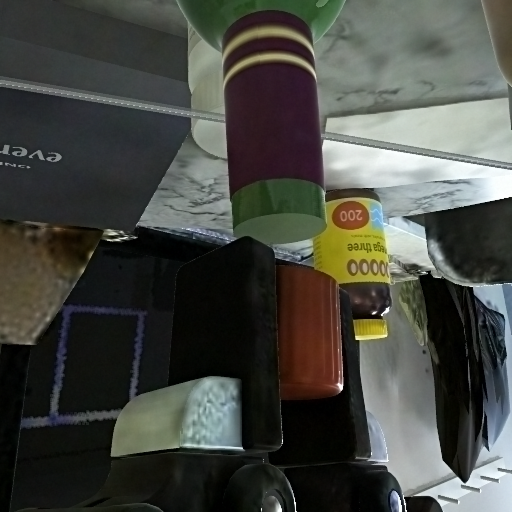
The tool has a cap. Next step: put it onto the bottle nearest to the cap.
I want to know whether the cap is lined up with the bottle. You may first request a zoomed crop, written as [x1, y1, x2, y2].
[170, 160, 430, 420]
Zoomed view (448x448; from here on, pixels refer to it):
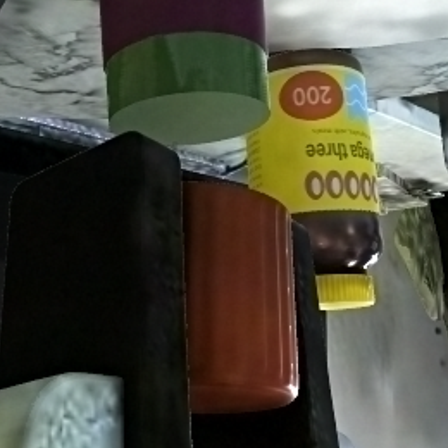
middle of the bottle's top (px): (189, 121)
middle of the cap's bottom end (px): (193, 219)
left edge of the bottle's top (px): (108, 127)
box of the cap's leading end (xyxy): [97, 179, 290, 251]
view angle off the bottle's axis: 71°
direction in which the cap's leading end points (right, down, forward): [0.04, -0.90, 0.43]
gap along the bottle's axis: 12.3 mm
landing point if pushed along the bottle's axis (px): (187, 125)
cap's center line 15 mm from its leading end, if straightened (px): (201, 342)
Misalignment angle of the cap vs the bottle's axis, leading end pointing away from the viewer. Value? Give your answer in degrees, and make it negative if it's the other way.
10
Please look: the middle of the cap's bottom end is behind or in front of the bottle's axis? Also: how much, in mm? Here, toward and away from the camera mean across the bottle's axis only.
1.5 mm behind
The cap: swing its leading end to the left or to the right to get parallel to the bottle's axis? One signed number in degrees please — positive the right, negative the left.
-4
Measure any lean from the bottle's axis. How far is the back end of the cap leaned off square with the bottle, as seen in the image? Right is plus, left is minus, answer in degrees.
-4°
